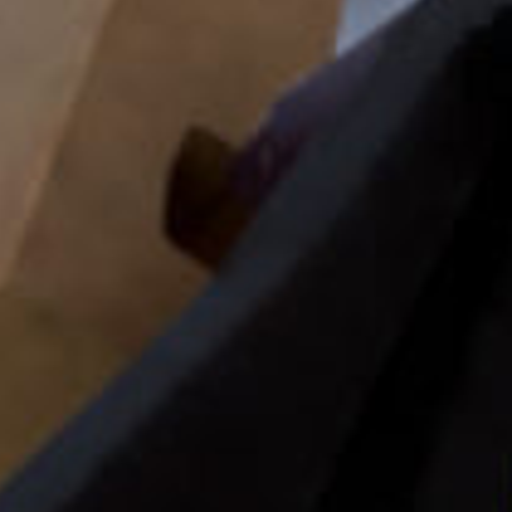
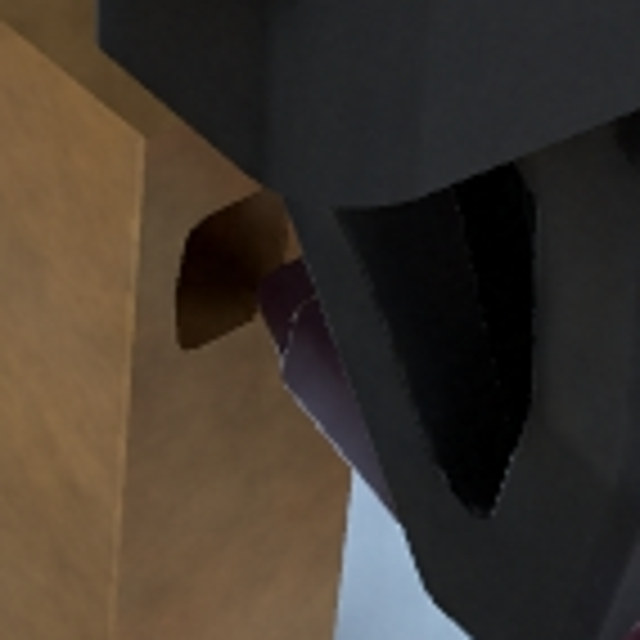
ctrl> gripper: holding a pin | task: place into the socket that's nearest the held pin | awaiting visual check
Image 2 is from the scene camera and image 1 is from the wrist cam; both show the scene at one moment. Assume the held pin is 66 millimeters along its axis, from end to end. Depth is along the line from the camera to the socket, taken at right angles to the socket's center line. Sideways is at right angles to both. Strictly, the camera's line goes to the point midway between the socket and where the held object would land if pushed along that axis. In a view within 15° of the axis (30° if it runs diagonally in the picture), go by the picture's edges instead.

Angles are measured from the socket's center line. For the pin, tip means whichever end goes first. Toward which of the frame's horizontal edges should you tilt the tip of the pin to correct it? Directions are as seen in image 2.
Toward the bottom edge
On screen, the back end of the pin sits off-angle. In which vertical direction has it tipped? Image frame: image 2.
Down
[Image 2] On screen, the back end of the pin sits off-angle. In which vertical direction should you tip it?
Up
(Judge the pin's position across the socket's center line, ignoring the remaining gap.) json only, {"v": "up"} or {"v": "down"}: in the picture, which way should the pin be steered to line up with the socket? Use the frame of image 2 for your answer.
{"v": "down"}
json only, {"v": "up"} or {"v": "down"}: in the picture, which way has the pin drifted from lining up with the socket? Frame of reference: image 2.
{"v": "up"}
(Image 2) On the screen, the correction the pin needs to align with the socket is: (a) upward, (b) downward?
(b) downward
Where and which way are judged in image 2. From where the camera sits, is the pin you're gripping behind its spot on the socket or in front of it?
In front
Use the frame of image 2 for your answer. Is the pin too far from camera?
No
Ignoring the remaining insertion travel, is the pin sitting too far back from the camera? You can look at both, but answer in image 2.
No.
